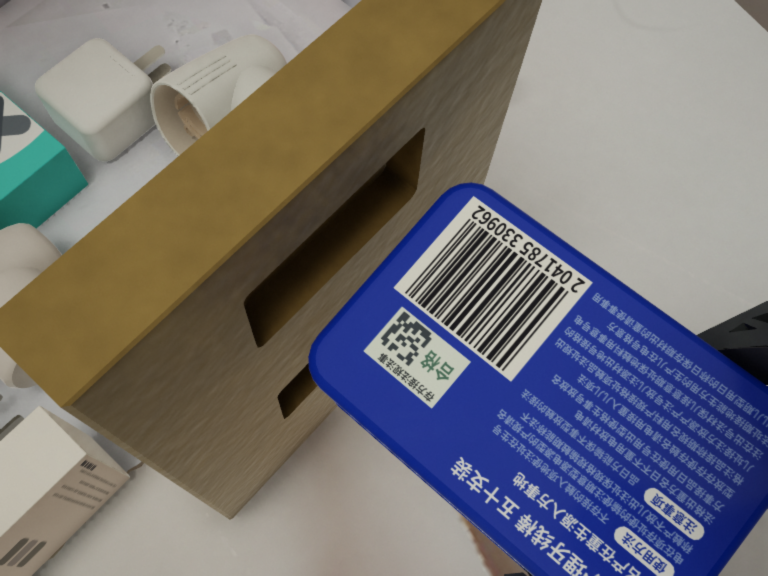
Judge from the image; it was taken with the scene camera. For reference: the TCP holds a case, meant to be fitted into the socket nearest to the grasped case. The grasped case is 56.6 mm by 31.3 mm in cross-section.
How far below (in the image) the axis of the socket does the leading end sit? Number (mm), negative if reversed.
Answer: 0.6

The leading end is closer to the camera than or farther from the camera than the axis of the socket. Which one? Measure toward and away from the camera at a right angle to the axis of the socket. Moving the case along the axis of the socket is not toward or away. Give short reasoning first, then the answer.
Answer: Leading end at (386, 282), socket at (340, 240)
Gap along the axis ≈ 13.9 mm
Pushed straight in, it lands at (341, 245)
Its miss has a component of 4.4 px farther from the camera
Scale that way ≈ 1.3 px/mm
Offset = 4.4 / 1.3 = 3.4 mm
Answer: farther

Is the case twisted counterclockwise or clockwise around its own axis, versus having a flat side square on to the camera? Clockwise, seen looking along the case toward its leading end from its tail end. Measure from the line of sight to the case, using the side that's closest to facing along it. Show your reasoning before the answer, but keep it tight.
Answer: Across its leading end, its midline runs from (315, 364) to (455, 204)
Square to the camera, that would run from (319, 366) to (453, 198)
So it's rolled about 9° clockwise
Answer: clockwise

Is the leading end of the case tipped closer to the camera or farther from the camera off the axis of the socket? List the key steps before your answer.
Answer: If it were straight, the case would be seen about 77° from end-on
It's seen about 73° from end-on
Its tail end leans 77 - 73 = 4° closer to the camera, so its leading end points farther from the camera
Answer: farther

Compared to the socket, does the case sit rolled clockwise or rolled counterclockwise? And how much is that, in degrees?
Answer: counterclockwise, 10°

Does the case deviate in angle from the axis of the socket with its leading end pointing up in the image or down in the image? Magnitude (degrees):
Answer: down, 1°

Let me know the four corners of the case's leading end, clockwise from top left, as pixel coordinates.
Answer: (452, 175), (457, 228), (328, 376), (299, 349)

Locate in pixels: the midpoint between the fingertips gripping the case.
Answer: (614, 467)

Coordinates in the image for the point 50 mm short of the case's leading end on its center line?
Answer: (564, 424)

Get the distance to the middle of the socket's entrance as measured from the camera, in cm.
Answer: 17.7 cm

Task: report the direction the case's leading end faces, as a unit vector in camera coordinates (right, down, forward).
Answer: [-0.75, -0.60, 0.28]

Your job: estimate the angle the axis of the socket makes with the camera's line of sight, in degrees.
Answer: 72°
